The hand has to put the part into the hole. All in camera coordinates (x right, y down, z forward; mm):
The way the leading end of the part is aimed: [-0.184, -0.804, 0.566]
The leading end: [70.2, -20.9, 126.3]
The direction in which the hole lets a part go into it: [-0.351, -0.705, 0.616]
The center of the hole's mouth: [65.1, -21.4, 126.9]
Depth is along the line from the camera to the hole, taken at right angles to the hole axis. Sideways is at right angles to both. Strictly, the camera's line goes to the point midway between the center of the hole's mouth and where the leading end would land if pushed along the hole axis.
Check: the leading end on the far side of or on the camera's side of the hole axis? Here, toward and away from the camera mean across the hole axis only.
far side

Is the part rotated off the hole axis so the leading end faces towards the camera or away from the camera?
away

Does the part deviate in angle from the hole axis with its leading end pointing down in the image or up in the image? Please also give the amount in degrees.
up, 11°

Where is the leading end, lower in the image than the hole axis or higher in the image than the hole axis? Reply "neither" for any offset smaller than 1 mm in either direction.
higher
